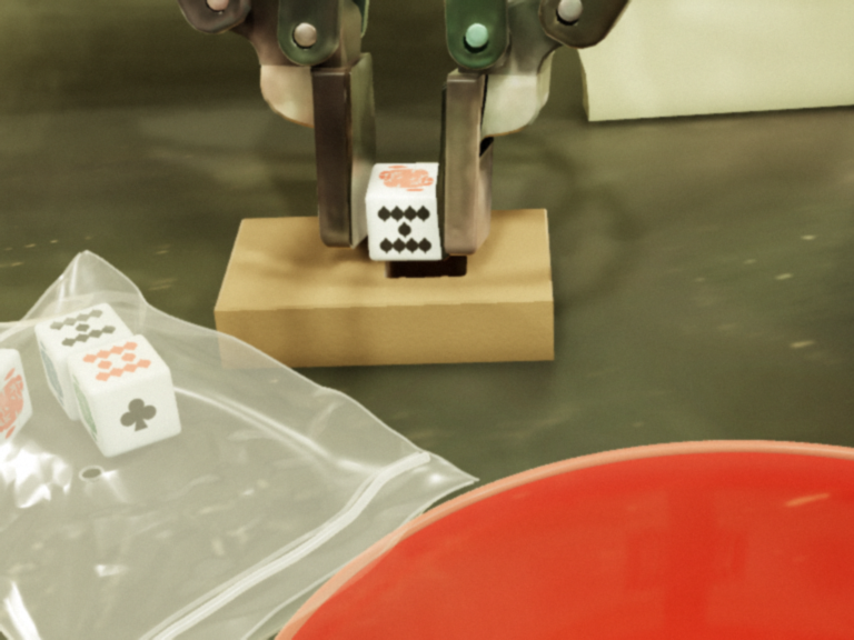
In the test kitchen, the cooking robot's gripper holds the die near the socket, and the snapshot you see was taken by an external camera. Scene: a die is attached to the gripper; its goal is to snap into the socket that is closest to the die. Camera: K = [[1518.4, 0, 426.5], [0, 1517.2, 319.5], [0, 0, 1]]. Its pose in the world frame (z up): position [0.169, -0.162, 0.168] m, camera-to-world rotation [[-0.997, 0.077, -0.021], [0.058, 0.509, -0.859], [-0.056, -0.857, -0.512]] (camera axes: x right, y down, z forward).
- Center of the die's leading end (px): (409, 244)
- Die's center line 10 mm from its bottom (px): (406, 202)
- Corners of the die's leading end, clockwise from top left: (377, 226), (449, 225), (444, 262), (369, 263)
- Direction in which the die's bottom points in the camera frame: [0.06, 0.85, 0.53]

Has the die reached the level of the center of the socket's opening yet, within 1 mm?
Yes
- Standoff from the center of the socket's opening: 1 mm
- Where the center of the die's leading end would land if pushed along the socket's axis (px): (410, 247)
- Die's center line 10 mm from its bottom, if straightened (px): (406, 202)

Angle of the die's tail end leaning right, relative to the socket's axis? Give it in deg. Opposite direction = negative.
0

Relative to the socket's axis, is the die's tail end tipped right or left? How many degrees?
0 deg

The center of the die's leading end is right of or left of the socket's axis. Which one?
Left

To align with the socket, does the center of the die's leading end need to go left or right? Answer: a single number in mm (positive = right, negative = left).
3

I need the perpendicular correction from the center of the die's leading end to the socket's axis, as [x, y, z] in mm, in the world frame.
[-3.2, 5.2, 0.0]

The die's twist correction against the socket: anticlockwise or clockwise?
The twist correction is anticlockwise.

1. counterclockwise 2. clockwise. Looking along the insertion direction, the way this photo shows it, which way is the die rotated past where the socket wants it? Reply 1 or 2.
2

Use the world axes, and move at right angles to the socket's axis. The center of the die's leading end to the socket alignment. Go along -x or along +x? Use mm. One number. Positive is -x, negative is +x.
3

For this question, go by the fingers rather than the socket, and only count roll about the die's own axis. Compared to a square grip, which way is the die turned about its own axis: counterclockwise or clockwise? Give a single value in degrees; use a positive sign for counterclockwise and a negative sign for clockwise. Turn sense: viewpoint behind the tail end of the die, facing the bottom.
8

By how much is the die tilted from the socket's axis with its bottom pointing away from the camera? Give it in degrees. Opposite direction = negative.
1

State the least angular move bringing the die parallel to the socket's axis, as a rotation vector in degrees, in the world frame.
[1, 0, 0]

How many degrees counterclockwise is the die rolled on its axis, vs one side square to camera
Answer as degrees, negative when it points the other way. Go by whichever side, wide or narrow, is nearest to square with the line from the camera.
-7

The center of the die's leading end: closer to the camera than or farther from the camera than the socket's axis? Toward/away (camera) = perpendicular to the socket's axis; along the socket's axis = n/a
Farther

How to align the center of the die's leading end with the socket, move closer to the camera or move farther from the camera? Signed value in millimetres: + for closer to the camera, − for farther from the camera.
5
